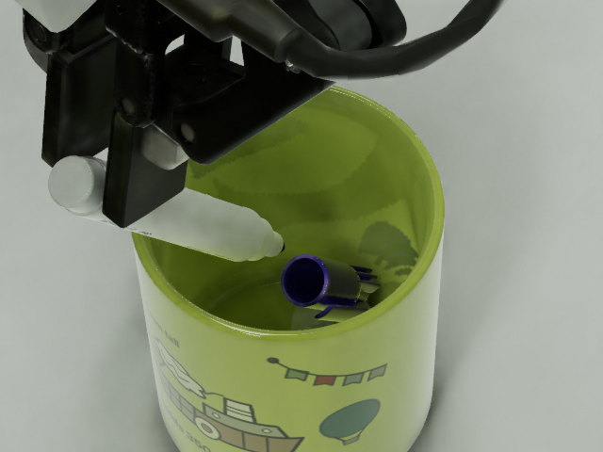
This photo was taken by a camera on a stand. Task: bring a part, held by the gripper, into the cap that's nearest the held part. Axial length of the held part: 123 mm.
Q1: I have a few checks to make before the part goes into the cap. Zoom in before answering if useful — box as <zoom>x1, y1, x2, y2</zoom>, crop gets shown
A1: <zoom>200, 130, 390, 320</zoom>
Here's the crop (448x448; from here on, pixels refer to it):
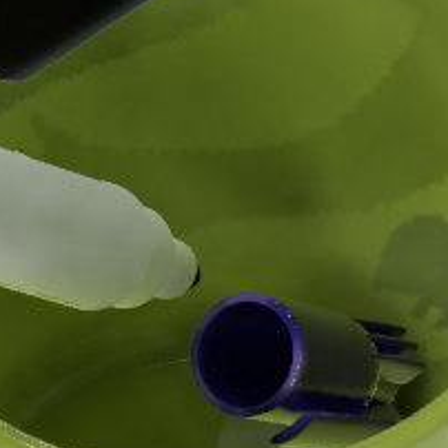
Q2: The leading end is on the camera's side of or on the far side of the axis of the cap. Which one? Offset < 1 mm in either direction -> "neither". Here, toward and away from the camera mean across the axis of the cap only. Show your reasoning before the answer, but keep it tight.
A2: Leading end at (195, 277), cap at (245, 354)
Gap along the axis ≈ 18.0 mm
Pushed straight in, it lands at (260, 291)
Its miss has a component of 1.9 px towards the camera
Scale that way ≈ 7.22 px/mm
Offset = 1.9 / 7.22 = 0.3 mm
=> neither
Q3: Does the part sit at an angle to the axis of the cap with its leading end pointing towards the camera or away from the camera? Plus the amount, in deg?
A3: Away, 2°
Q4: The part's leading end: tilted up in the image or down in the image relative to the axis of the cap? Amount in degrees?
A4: Down, 2°
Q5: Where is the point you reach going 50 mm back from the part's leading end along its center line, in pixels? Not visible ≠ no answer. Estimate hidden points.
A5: (12, 220)
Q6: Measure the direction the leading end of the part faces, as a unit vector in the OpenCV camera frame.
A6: [0.40, 0.14, 0.91]
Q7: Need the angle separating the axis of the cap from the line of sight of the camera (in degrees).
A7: 27°
